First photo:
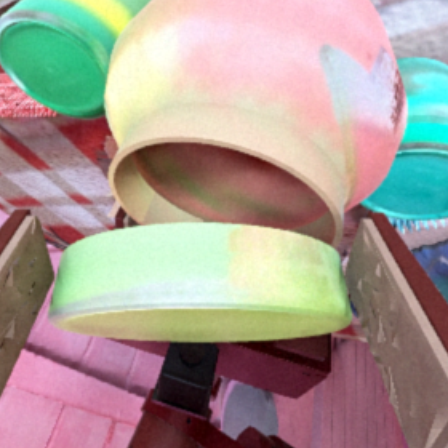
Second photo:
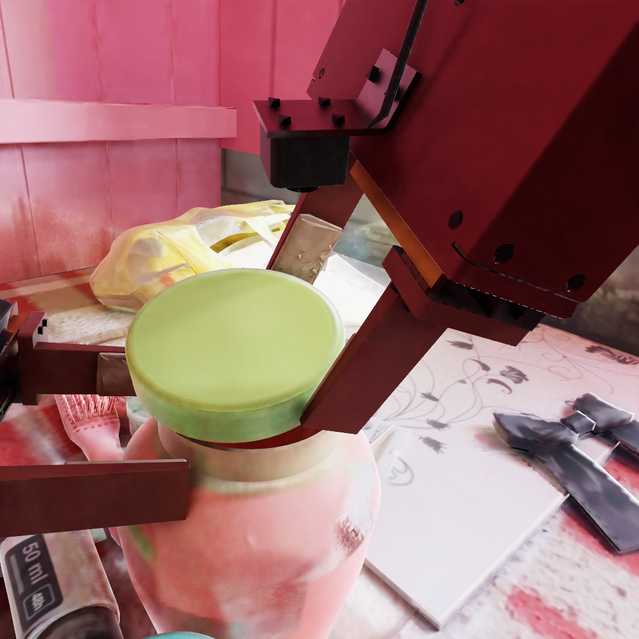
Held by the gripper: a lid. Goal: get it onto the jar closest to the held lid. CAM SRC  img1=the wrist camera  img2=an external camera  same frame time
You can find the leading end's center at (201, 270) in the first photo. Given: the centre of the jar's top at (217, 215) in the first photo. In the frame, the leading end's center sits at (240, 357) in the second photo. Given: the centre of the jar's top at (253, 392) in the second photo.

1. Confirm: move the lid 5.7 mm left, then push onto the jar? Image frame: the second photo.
No. That move goes the wrong way. Swing the lid's back end 4° right and 16° away from the camera, pivoting on its leading end. Move the lid 5.7 mm right. Then push it straight on.
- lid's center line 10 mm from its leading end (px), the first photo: (200, 305)
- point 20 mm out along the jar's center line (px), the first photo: (201, 275)
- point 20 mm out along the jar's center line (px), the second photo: (254, 350)
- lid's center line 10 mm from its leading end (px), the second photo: (238, 339)
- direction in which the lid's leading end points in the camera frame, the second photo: [-0.04, 0.76, 0.65]
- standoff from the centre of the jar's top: 16.9 mm
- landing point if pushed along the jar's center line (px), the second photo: (239, 392)
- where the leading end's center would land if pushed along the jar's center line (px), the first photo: (214, 223)

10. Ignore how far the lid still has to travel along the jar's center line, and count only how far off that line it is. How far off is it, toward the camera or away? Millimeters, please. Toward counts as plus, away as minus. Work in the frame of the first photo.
-5.7 mm
